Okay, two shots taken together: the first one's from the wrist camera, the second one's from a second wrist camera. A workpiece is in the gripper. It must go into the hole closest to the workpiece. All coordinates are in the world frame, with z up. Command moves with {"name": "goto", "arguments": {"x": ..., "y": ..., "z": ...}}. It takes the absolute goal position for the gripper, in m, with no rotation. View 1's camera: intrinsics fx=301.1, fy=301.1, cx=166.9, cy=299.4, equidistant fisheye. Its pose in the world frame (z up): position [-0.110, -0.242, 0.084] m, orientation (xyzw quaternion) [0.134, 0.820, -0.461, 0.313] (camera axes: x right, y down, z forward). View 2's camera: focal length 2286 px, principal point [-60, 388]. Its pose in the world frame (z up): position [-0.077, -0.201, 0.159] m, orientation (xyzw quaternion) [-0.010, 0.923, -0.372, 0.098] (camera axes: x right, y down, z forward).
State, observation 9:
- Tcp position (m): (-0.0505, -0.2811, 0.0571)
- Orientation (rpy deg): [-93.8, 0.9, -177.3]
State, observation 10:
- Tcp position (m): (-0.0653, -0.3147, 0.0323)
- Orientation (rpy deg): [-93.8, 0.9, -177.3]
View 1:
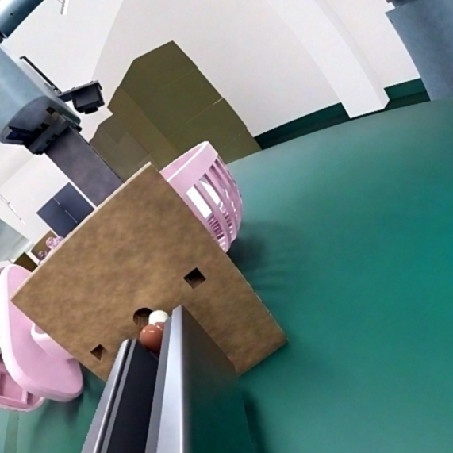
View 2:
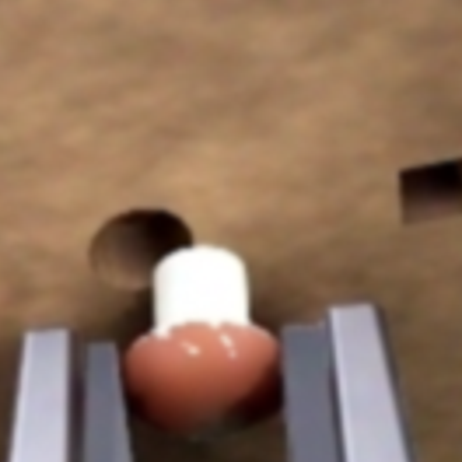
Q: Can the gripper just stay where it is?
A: {"name": "goto", "arguments": {"x": -0.0653, "y": -0.3147, "z": 0.0323}}
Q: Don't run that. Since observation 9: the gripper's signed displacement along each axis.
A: (-0.0148, -0.0336, -0.0248)
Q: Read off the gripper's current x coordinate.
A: -0.0653
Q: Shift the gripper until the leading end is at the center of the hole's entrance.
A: {"name": "goto", "arguments": {"x": -0.0613, "y": -0.3148, "z": 0.0352}}
